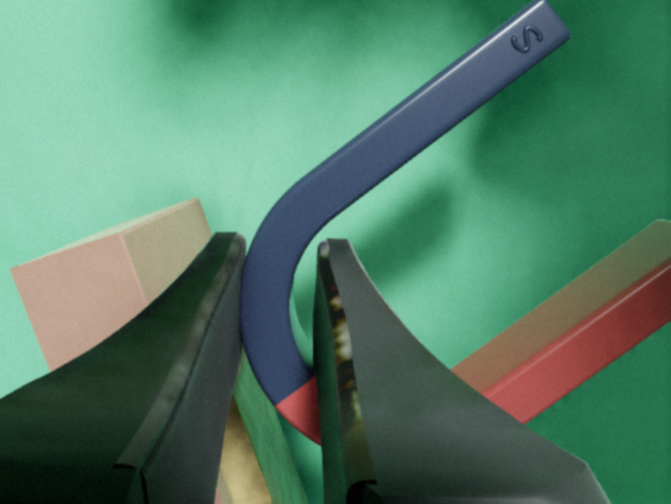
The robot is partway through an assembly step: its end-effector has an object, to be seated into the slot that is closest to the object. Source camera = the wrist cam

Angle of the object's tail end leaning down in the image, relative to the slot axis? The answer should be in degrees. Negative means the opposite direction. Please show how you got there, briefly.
Leading end at (275, 387)
50 mm back along its center line: (486, 231)
If it were straight, that would be at (533, 313)
The difference has a component of 92.0 px up in the image
At about 5.5 px/mm, that's 92.0 / 5.5 = 16.7 mm
Its tail end leans asin(16.7 / 50) = 20° that way, so its leading end points down in the image
=> -20
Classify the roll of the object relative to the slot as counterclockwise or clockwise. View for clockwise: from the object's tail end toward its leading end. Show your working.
Across its leading end, its midline runs from (246, 349) to (304, 424)
Matched to the slot, that would run from (245, 350) to (304, 424)
So it's rolled about 2° clockwise
=> Clockwise
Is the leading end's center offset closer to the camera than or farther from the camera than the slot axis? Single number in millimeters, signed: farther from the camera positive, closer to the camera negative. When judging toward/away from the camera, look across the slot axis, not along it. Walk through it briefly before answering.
Leading end at (275, 387), slot at (223, 415)
Gap along the axis ≈ 19.1 mm
Pushed straight in, it lands at (184, 413)
Its miss has a component of 37.2 px closer to the camera
Scale that way ≈ 1.68 px/mm
Offset = 37.2 / 1.68 = 22.1 mm
=> -22.1
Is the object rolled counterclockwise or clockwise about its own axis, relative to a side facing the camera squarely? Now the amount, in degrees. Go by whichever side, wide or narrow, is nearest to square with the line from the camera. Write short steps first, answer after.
Across its leading end, its midline runs from (246, 349) to (304, 424)
Square to the camera, that would run from (247, 347) to (303, 427)
So it's rolled about 13° counterclockwise
=> Counterclockwise, 13 degrees
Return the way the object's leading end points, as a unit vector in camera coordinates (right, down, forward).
[-0.79, 0.60, 0.07]
